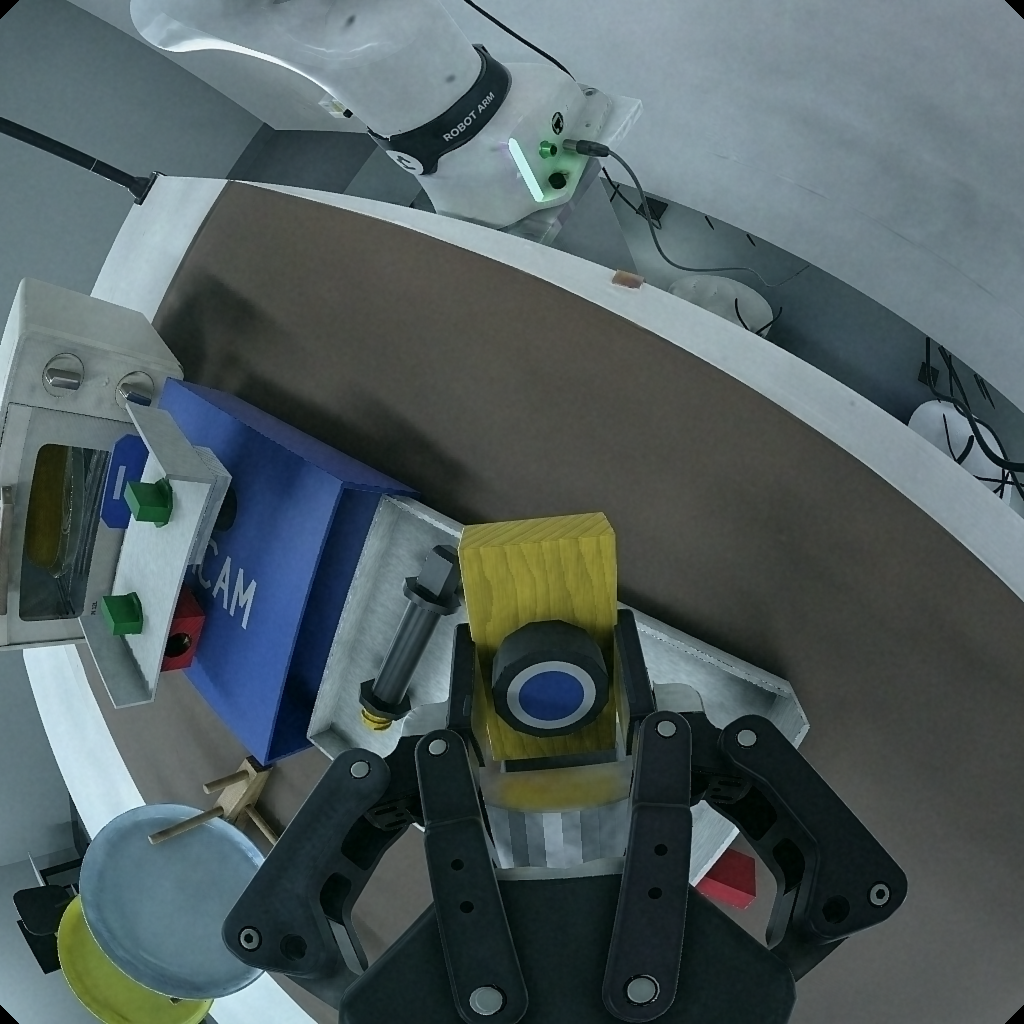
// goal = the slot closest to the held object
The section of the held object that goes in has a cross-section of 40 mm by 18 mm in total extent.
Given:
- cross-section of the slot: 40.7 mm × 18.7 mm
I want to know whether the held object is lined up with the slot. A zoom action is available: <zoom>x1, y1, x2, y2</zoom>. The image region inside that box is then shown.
<zoom>410, 450, 830, 870</zoom>
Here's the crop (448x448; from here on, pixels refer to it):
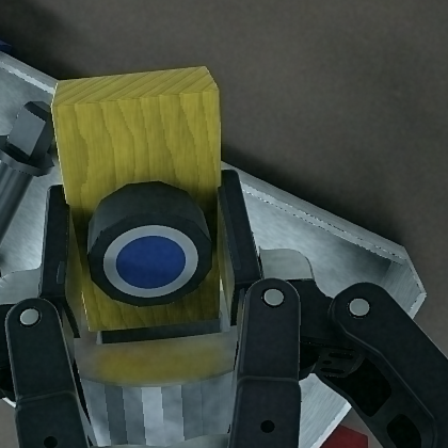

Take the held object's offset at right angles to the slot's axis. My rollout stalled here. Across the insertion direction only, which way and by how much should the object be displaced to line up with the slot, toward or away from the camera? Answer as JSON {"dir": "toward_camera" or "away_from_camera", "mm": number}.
{"dir": "toward_camera", "mm": 1.9}

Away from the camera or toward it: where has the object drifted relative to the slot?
Away from it

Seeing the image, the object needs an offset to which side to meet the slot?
The right

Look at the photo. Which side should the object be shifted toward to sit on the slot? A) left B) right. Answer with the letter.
B

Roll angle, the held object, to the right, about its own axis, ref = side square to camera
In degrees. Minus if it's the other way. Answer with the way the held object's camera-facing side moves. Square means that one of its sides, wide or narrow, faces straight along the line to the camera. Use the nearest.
+1

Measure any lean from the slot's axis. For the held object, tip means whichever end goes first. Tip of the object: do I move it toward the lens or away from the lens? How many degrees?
Toward the lens, 24°

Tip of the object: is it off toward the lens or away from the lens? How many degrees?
Away from the lens, 24°

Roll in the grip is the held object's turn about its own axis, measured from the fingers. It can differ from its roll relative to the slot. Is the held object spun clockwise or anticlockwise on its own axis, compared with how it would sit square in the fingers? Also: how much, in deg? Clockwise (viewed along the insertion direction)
Anticlockwise, 2 deg

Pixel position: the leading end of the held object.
(152, 307)

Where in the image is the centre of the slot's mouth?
(161, 327)

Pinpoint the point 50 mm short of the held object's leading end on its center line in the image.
(141, 174)

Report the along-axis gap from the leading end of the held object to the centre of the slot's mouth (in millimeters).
6.6 mm

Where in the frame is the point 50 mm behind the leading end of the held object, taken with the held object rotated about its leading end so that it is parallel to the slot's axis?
(139, 154)

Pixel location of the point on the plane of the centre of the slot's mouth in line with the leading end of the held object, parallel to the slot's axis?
(154, 325)

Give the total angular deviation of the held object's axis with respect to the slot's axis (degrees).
24 deg
